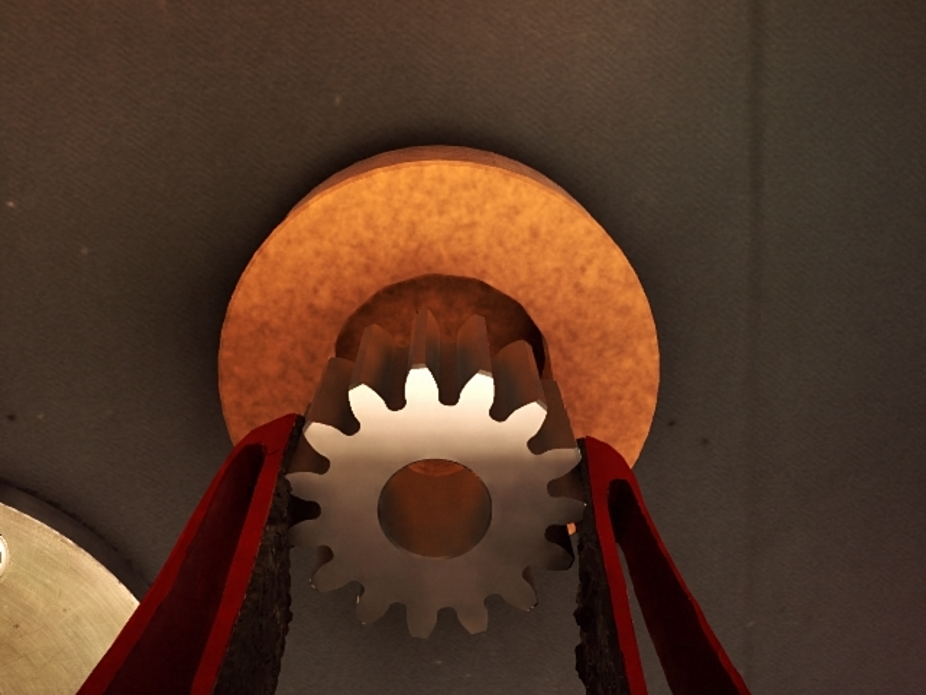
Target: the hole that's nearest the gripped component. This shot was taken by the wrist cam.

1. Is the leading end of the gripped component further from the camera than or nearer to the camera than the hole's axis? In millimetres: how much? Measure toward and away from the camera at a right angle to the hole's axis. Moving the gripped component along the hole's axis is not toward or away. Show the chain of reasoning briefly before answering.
Leading end at [436, 433], hole at [440, 384]
Gap along the axis ≈ 32.0 mm
Pushed straight in, it lands at [435, 368]
Its miss has a component of 16.3 px nearer to the camera
Scale that way ≈ 4.81 px/mm
Offset = 16.3 / 4.81 = 3.4 mm
Final answer: Nearer, 3.4 mm
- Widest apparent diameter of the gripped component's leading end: 259 px
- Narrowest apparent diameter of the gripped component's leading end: 237 px
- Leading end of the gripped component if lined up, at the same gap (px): [442, 452]
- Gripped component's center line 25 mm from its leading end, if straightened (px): [437, 505]
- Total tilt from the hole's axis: 1°
